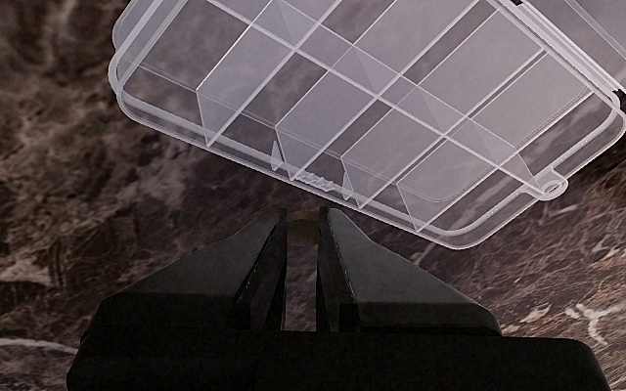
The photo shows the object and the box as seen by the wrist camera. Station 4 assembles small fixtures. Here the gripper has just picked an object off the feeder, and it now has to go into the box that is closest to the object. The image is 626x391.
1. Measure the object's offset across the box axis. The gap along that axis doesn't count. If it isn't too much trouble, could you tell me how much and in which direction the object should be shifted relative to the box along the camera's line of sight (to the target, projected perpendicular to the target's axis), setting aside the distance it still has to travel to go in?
10.5 mm toward the camera
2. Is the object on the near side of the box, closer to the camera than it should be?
No
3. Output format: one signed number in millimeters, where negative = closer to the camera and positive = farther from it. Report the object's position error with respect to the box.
10.5
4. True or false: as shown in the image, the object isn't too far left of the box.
False
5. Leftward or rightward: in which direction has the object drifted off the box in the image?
Leftward
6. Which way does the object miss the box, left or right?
left
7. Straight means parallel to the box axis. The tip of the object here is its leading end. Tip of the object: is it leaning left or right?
Right.
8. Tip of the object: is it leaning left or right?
Right.
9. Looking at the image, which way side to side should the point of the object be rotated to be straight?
Left
